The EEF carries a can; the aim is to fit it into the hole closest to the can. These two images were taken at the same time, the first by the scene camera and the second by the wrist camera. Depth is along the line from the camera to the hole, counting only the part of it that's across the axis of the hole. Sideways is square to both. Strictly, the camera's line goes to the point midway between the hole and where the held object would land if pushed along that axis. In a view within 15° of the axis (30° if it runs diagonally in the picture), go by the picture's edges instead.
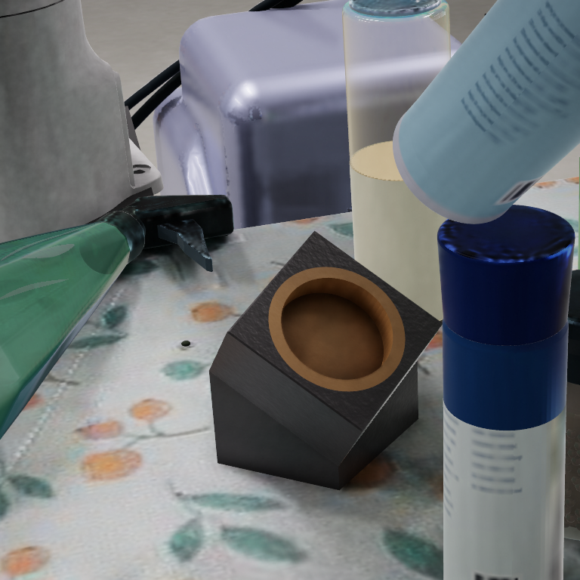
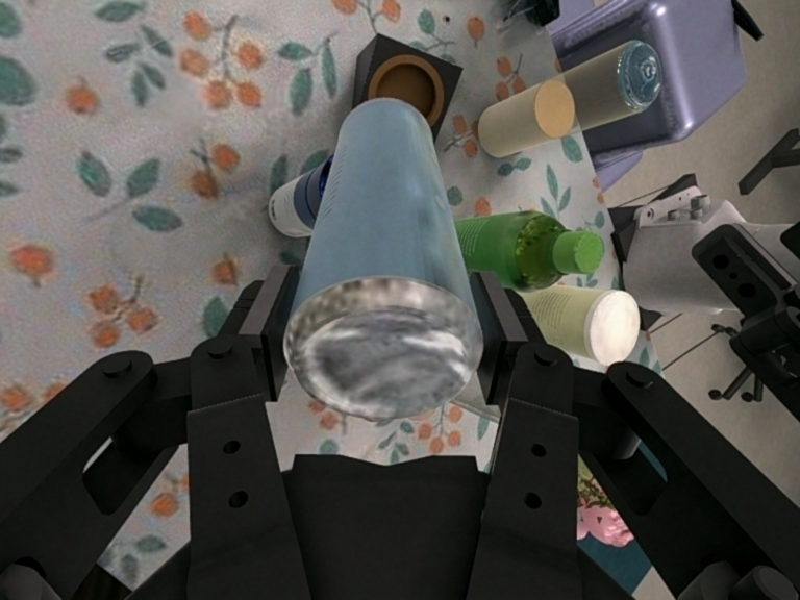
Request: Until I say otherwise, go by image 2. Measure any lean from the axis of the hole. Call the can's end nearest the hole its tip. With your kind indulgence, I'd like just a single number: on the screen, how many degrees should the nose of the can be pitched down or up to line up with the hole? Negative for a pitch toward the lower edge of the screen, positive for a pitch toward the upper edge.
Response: -8.4°
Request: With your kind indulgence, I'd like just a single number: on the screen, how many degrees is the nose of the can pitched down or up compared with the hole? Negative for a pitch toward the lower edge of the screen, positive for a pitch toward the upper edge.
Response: +8.4°
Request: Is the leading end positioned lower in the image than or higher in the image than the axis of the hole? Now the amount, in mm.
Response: Lower, 2.6 mm
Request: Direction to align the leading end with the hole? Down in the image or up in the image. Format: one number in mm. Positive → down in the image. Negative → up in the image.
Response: -2.6
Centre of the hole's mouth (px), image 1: (337, 327)
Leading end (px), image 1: (455, 162)
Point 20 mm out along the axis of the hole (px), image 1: (350, 305)
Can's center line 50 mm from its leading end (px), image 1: (526, 86)
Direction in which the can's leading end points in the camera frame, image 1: [-0.39, 0.44, 0.81]
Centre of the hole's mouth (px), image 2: (406, 98)
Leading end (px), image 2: (385, 147)
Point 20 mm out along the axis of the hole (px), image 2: (407, 102)
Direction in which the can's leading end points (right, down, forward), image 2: [-0.02, -0.67, 0.74]
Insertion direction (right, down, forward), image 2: [-0.04, -0.56, 0.83]
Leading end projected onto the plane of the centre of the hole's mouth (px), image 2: (383, 102)
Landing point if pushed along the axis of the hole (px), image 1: (333, 364)
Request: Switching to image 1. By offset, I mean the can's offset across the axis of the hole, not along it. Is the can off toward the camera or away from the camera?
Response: toward the camera
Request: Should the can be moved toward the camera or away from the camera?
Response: away from the camera
